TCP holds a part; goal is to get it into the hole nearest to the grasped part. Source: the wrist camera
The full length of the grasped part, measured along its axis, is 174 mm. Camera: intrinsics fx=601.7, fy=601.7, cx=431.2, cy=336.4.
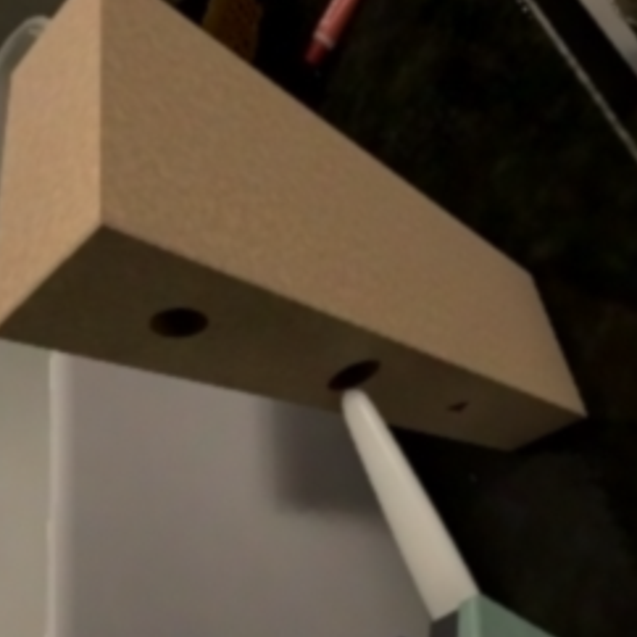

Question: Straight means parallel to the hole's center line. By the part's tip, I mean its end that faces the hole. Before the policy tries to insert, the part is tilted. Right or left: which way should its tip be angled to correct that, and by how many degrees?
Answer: Right, 14.0 degrees
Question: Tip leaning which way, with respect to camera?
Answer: Toward the camera.
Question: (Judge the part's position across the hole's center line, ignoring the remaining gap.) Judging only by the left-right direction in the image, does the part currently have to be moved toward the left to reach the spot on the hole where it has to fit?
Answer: No
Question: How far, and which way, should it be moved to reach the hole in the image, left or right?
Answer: 2 mm right
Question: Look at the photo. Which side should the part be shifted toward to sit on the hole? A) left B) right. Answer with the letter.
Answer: B
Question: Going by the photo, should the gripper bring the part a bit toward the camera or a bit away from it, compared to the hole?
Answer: A bit toward the camera, 5 mm.
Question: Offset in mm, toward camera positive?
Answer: -5 mm
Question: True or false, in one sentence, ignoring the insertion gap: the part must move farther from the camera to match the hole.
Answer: False, it must not move farther from the camera.
